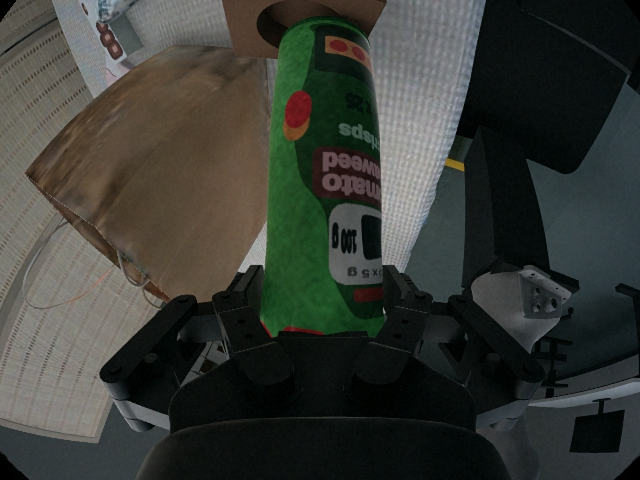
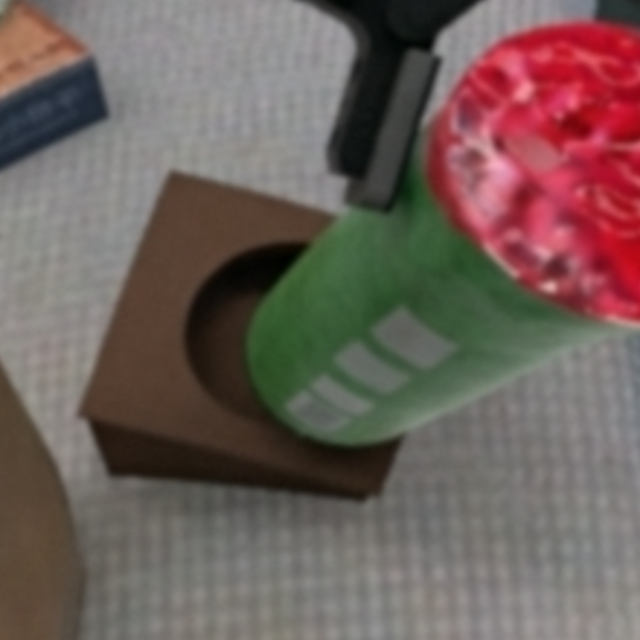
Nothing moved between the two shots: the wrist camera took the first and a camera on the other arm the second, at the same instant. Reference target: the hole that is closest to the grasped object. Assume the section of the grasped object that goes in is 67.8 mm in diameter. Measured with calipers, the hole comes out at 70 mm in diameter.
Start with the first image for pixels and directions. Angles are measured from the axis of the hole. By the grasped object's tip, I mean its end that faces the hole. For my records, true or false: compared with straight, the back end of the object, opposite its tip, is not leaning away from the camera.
True

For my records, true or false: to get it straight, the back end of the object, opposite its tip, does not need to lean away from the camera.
False

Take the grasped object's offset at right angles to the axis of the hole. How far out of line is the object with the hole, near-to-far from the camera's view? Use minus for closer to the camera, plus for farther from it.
+3.5 mm

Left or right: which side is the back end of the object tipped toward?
Right
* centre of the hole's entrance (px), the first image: (302, 30)
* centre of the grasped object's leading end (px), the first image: (324, 48)
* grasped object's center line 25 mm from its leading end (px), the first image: (324, 70)
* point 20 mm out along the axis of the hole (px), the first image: (297, 49)
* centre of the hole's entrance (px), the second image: (290, 333)
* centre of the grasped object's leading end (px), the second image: (345, 356)
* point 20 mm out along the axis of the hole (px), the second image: (294, 327)
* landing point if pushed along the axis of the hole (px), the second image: (342, 358)
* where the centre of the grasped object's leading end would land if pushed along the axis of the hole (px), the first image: (326, 37)

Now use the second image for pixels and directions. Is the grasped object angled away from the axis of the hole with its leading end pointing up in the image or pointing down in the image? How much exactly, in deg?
7° down

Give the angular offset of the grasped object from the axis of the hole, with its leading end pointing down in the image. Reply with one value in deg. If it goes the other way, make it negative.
+7
